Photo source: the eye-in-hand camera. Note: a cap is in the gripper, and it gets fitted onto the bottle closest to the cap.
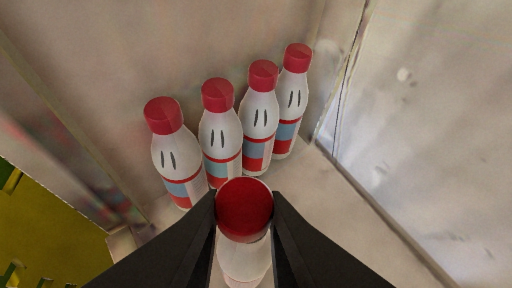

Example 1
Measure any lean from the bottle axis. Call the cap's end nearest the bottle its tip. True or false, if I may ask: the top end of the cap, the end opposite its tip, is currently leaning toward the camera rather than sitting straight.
True
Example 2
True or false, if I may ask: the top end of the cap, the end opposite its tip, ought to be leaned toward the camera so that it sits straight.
False
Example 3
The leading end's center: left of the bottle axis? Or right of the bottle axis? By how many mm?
2.8 mm left
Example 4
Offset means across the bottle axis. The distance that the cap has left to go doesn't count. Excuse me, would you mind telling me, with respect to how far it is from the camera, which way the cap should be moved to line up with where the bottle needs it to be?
Farther from the camera
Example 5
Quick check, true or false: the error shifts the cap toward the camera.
True
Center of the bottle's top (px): (248, 222)
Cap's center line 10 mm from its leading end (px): (244, 206)
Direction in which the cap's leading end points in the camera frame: [-0.05, 0.49, 0.87]
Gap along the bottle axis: 24.9 mm
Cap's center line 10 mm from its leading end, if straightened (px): (244, 204)
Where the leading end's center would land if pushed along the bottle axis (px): (242, 229)
